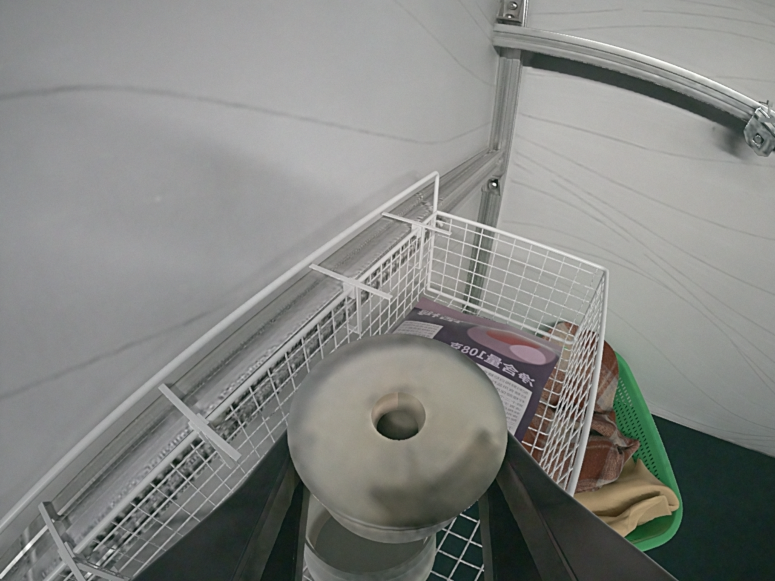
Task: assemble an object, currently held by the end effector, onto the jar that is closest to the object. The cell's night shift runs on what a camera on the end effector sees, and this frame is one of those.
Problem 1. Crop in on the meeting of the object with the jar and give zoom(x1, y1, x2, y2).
zoom(250, 201, 630, 581)
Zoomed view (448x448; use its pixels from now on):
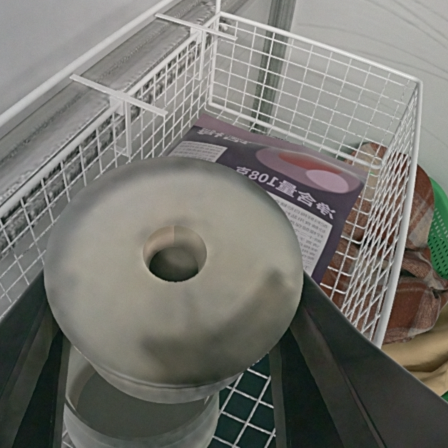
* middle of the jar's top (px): (136, 361)
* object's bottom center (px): (170, 310)
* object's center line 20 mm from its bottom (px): (172, 283)
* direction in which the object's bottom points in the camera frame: [0.00, 0.71, 0.70]
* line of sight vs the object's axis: 18 deg
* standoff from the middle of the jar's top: 12.7 mm
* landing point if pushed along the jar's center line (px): (169, 328)
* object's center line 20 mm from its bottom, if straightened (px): (173, 275)
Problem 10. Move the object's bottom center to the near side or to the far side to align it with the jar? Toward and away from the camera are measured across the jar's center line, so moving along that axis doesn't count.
near side
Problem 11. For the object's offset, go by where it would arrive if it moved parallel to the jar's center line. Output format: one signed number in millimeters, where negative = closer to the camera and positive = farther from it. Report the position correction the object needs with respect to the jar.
-10.4
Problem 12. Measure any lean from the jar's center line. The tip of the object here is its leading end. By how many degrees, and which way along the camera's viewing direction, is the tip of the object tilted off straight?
6° away from the camera
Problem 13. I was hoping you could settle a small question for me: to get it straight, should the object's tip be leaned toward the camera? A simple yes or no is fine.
Yes
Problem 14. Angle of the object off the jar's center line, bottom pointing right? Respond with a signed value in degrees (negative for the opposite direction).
+1
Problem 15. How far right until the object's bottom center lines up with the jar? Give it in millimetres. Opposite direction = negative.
-9.2
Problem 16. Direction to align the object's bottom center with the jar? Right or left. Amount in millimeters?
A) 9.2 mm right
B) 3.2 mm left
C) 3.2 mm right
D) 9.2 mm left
D
